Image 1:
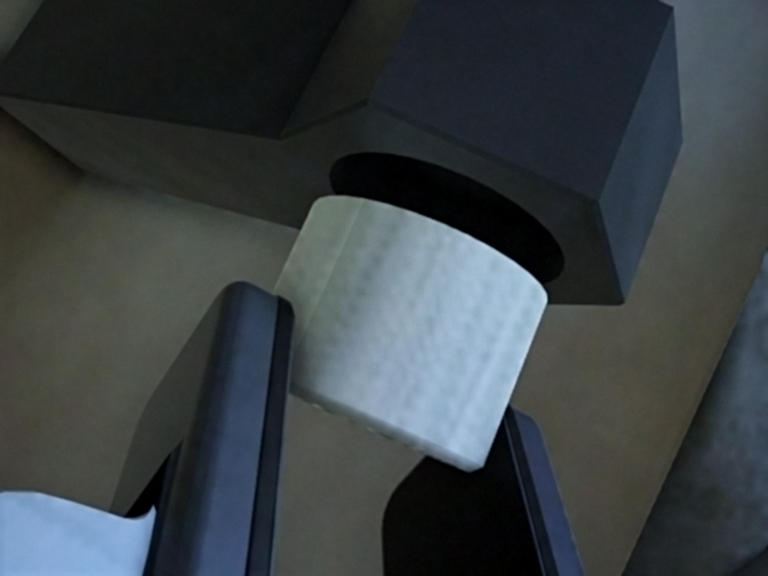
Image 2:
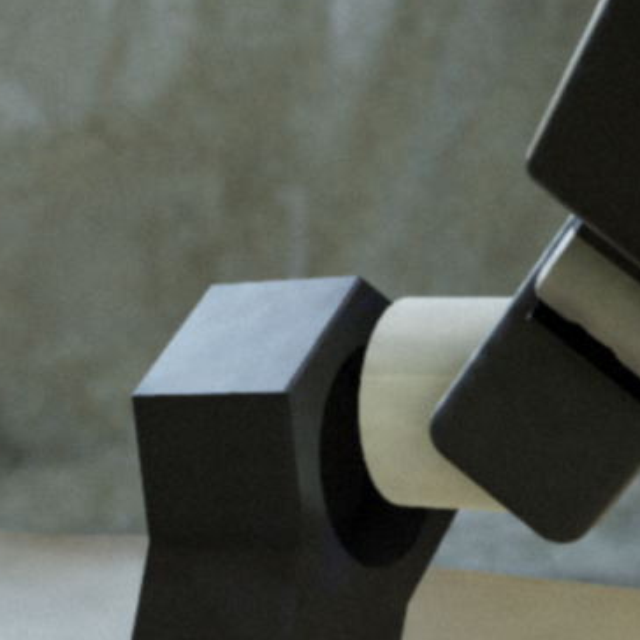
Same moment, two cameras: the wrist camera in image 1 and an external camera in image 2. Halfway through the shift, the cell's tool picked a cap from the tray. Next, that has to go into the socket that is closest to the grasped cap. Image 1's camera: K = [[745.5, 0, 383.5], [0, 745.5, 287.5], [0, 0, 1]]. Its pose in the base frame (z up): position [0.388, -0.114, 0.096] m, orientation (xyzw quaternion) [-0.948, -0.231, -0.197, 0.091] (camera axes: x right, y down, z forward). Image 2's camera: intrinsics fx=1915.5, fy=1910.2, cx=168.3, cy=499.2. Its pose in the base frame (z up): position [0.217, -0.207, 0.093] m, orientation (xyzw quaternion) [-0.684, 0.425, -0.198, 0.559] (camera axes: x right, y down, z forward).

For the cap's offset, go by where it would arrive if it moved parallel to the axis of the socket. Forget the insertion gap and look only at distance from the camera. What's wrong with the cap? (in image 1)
Too close to the camera.
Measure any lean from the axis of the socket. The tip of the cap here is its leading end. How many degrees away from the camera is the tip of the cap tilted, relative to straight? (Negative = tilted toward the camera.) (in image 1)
-4°
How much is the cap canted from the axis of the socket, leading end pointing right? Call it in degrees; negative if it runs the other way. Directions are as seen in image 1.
-1
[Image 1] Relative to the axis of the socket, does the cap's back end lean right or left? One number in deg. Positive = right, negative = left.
1
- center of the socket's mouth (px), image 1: (443, 225)
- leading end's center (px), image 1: (427, 257)
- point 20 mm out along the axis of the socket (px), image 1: (374, 379)
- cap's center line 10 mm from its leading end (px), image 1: (389, 345)
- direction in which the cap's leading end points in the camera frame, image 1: [0.39, -0.90, 0.19]
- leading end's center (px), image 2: (406, 401)
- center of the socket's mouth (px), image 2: (380, 454)
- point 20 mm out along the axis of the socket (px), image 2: (520, 454)
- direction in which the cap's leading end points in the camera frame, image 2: [-0.84, -0.06, 0.54]
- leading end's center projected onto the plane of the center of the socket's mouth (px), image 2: (355, 402)
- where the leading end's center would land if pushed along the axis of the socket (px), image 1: (454, 196)
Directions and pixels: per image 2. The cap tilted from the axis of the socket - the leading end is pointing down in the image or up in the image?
up
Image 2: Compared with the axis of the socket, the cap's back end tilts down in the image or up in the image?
down
